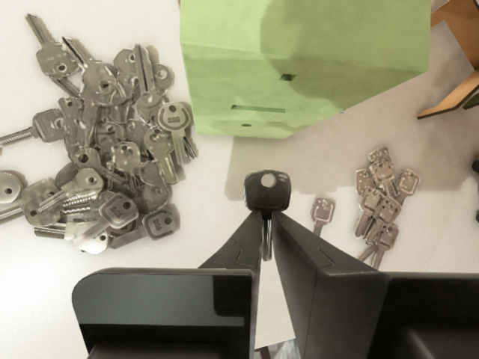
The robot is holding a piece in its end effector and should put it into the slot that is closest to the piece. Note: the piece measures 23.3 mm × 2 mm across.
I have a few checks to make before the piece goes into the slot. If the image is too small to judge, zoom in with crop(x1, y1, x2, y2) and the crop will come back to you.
crop(120, 20, 410, 310)
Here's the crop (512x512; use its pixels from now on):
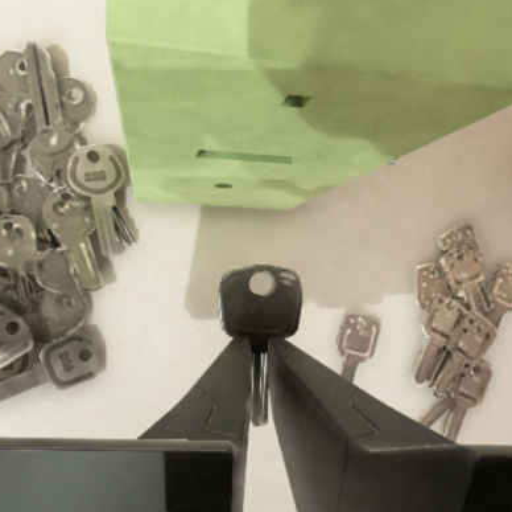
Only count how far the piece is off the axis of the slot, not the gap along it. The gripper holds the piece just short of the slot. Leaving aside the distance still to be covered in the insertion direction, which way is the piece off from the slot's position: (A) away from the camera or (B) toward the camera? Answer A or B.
A
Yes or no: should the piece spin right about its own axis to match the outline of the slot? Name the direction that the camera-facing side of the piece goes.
yes
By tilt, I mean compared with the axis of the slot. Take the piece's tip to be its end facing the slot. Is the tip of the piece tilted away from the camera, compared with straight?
No
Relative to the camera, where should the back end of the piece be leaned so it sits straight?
Toward the camera
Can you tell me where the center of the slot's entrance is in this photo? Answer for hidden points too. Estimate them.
(248, 157)
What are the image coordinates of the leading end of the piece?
(261, 263)
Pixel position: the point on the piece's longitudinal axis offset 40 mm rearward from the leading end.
(257, 403)
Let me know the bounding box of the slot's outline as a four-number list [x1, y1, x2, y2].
[195, 149, 301, 164]
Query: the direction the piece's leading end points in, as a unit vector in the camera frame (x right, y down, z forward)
[0.01, -0.99, -0.11]
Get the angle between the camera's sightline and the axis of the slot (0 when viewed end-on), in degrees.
73 deg
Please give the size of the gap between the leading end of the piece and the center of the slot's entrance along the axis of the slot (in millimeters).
28.4 mm
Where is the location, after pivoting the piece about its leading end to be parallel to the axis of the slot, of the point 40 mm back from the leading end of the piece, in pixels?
(257, 408)
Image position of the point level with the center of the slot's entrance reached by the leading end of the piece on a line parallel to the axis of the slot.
(263, 160)
